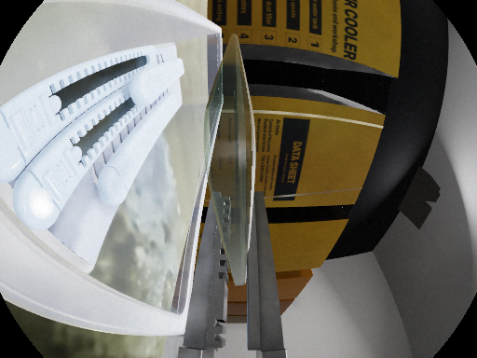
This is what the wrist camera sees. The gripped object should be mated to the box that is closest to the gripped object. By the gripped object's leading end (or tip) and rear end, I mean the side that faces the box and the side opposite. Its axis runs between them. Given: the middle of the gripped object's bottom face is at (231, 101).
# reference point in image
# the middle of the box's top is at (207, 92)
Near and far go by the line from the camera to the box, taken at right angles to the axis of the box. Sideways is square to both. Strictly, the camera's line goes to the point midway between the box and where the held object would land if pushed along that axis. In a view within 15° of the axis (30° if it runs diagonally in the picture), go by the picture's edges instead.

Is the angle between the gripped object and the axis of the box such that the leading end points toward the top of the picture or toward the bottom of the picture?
down
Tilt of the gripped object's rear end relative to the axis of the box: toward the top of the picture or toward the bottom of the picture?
up
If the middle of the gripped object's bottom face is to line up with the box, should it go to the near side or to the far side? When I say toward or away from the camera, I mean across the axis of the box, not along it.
near side
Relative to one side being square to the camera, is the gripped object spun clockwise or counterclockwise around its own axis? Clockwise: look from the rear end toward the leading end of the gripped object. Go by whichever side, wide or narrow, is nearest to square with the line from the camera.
counterclockwise
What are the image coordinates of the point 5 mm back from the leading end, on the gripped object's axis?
(237, 101)
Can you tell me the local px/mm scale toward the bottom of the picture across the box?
1.2
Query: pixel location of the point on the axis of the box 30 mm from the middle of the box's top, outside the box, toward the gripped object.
(246, 91)
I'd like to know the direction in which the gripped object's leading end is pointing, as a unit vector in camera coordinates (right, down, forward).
[-1.00, 0.03, 0.00]
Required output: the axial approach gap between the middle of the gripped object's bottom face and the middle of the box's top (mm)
18 mm
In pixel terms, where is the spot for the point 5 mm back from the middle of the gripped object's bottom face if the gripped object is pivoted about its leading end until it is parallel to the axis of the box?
(237, 101)
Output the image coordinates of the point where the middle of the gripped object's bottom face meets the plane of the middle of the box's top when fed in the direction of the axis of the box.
(212, 101)
